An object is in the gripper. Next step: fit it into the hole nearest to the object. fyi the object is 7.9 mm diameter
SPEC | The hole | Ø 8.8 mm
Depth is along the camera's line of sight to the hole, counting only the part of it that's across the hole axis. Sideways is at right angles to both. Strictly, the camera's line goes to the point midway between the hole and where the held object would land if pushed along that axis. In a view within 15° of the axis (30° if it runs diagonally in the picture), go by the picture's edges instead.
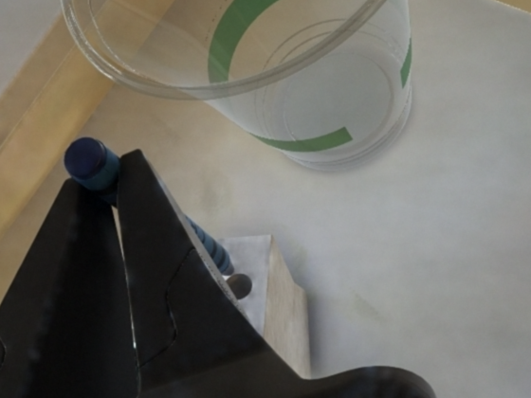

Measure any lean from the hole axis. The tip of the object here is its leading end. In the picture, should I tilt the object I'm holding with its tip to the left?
Yes
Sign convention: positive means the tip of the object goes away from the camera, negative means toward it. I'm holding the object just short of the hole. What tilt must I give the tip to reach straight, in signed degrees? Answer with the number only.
-16
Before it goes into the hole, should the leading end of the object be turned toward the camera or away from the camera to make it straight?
toward
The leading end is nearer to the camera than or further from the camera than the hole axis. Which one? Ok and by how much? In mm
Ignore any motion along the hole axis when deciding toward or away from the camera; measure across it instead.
0 mm
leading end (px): (228,270)
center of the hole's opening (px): (237,286)
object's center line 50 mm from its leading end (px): (160,217)
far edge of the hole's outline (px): (231,275)
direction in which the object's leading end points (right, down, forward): [0.36, 0.32, 0.88]
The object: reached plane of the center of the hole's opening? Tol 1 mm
no
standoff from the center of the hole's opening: 10 mm
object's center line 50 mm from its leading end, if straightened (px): (162,157)
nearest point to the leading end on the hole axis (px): (227,269)
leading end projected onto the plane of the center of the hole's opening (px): (238,287)
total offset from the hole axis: 0 mm
